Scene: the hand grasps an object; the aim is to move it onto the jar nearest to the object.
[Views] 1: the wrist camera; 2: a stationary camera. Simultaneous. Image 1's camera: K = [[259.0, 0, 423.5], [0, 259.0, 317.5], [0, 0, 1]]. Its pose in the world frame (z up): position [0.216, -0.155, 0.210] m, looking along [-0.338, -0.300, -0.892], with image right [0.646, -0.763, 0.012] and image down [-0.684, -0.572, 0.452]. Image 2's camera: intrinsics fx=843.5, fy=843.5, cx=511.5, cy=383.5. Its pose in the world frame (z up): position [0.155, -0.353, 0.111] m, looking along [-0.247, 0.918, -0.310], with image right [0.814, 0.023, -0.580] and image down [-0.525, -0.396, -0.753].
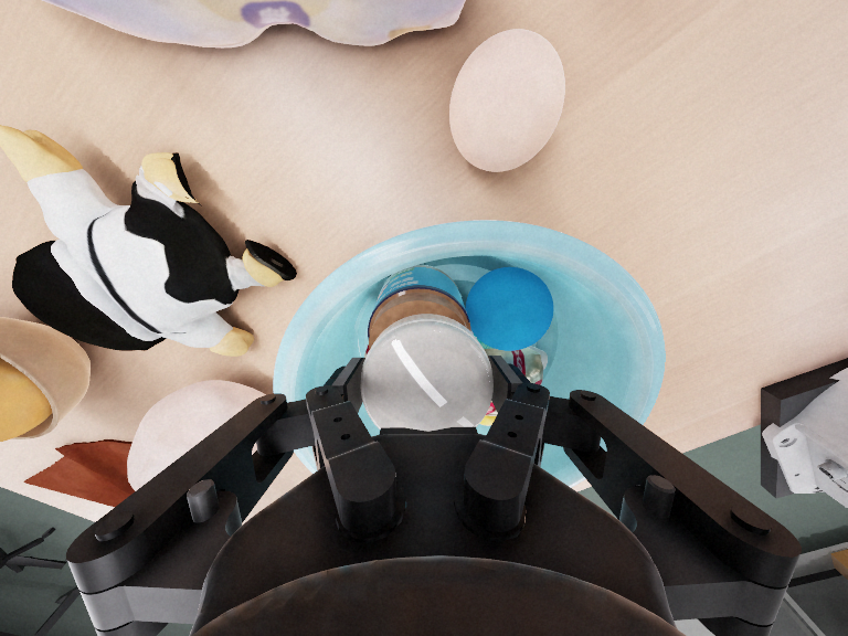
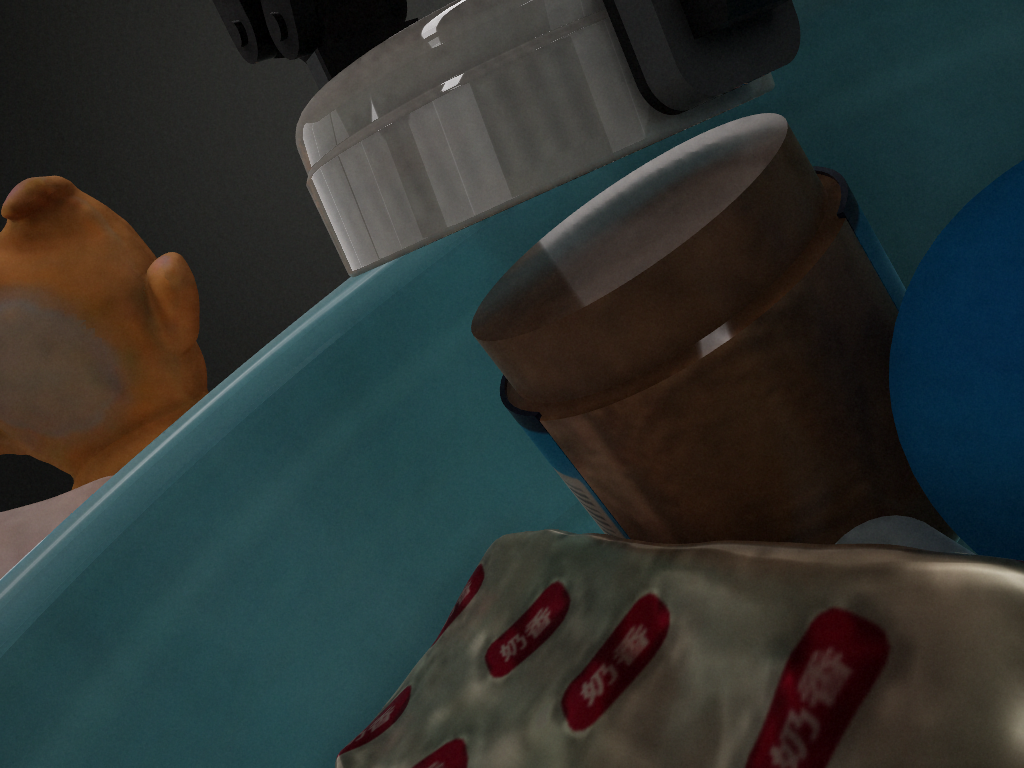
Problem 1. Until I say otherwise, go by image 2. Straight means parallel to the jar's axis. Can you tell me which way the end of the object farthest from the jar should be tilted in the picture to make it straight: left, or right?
Left
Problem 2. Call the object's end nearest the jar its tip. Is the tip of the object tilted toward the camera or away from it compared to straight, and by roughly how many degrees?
Toward the camera, 10°
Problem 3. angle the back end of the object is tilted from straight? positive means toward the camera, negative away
-10°
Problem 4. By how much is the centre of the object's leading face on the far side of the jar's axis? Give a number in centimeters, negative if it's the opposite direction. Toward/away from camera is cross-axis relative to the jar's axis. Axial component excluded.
-0.87
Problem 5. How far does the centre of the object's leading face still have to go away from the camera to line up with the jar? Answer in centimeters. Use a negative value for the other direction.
0.87
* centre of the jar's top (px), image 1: [419, 347]
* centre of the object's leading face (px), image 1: [426, 372]
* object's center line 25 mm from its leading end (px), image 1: [427, 392]
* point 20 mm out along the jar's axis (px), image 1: [419, 367]
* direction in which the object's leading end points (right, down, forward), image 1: [0.00, -0.21, 0.98]
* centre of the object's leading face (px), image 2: [555, 187]
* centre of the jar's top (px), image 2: [617, 224]
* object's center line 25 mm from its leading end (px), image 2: [491, 32]
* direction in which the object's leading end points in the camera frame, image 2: [0.40, 0.90, 0.19]
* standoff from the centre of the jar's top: 1.27 cm
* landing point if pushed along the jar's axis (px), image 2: [599, 252]
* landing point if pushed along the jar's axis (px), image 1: [426, 359]
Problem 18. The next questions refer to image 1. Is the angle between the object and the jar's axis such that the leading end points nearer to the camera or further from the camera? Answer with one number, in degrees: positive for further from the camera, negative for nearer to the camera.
15
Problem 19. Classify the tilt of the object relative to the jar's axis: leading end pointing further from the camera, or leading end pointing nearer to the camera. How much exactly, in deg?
further, 15°
